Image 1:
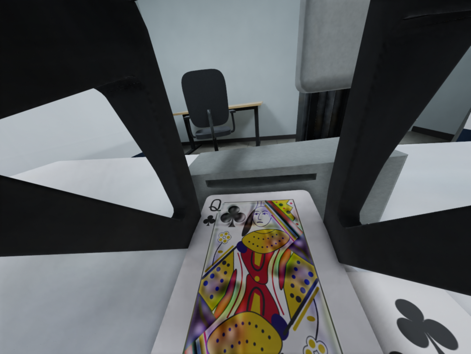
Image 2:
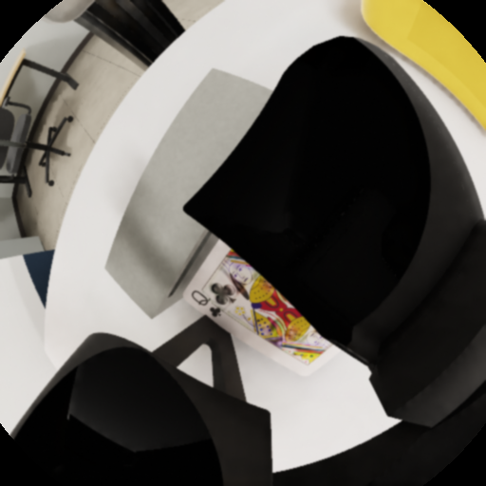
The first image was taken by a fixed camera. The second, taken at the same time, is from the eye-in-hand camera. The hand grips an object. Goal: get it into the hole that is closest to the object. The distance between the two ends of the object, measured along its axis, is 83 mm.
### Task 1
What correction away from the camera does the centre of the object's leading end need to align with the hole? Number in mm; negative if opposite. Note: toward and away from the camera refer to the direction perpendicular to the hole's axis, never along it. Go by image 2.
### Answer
-5

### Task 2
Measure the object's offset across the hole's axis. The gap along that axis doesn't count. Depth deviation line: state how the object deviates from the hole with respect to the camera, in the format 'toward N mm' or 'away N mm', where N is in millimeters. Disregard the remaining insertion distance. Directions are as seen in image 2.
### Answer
away 5 mm

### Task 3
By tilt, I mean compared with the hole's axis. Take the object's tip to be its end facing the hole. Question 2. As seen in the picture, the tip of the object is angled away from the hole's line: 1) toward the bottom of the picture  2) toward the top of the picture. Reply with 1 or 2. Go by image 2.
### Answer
1

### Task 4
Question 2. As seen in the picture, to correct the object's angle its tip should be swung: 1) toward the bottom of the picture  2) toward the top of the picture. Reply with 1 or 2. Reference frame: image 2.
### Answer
2

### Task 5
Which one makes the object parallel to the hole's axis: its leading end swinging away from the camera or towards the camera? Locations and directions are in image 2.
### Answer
away

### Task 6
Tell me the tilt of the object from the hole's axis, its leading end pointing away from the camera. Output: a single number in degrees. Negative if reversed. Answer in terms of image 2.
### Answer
-7
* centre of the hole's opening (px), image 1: [258, 181]
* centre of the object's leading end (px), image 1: [254, 192]
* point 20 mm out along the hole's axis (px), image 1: [260, 205]
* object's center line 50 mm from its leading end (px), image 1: [258, 314]
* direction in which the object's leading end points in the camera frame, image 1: [0.09, -0.58, 0.81]
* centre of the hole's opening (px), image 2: [200, 248]
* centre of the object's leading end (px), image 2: [208, 255]
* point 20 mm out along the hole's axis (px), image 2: [236, 277]
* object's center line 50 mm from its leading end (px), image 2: [295, 318]
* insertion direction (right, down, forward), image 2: [-0.79, -0.60, 0.13]
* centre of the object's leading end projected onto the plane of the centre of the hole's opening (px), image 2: [202, 250]
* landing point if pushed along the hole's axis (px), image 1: [254, 189]
